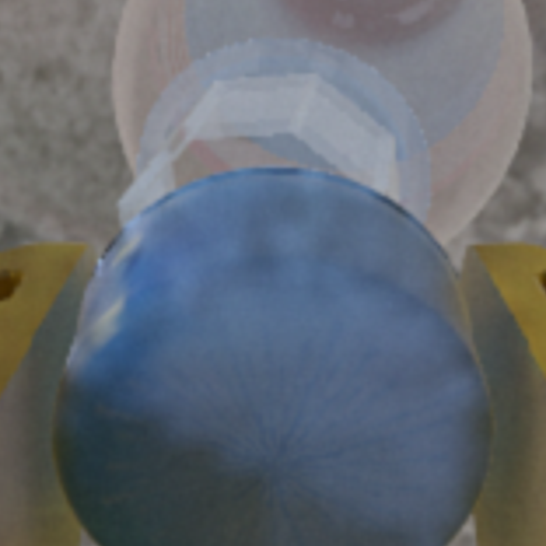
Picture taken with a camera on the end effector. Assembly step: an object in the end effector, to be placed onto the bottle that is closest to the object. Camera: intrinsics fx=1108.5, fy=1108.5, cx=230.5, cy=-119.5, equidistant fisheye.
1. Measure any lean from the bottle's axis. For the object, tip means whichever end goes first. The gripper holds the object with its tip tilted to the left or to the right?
The tip is tilted to the left.
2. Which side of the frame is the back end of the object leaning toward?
Right
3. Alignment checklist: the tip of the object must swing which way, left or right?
right
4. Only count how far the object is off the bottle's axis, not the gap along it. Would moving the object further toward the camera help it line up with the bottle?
Yes
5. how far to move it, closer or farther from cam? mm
closer, 2.5 mm
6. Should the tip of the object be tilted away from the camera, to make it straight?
No
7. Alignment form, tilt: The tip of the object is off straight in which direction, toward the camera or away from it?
The tip is off straight by 3° away from the camera.
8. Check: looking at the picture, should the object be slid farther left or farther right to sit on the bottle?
Farther left
